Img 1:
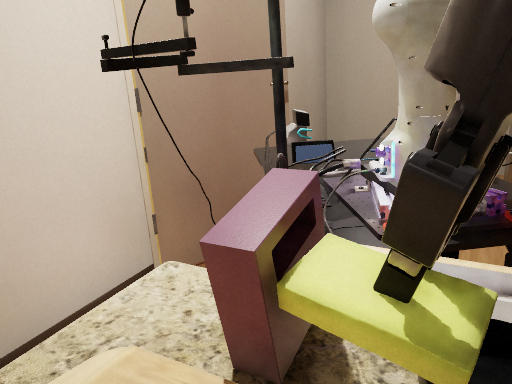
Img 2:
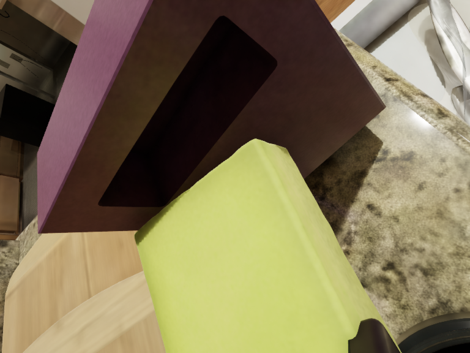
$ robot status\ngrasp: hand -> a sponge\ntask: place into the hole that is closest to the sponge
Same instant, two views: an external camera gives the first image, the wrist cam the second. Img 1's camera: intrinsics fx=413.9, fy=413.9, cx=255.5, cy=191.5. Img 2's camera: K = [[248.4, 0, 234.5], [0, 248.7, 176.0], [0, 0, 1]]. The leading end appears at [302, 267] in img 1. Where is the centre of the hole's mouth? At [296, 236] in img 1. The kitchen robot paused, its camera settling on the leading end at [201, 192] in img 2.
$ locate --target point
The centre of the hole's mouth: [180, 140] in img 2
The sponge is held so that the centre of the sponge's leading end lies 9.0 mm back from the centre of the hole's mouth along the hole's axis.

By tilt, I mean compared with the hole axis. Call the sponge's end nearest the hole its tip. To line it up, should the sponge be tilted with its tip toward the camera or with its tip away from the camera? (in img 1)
Tilt it 3° with its tip toward the camera.
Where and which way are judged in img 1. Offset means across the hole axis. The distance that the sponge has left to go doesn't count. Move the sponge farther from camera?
Yes
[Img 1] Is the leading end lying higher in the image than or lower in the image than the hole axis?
lower
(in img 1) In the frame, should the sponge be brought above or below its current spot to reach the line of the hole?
Above
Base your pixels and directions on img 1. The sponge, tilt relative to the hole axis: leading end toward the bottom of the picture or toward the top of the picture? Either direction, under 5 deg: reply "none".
up
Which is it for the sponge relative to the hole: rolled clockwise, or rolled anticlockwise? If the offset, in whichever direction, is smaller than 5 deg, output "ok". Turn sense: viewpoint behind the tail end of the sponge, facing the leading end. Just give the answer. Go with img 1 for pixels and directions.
ok
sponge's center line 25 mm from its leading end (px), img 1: [334, 280]
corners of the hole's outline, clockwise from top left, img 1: [313, 195], [316, 224], [277, 284], [271, 251]
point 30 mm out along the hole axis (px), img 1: [336, 242]
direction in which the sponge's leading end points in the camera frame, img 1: [-0.80, -0.27, 0.54]
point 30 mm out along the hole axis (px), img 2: [214, 216]
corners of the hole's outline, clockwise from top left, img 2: [217, 8], [281, 63], [162, 208], [96, 205]
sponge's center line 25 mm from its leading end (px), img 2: [225, 255]
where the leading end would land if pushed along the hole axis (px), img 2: [193, 174]
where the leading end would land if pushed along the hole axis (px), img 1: [291, 264]
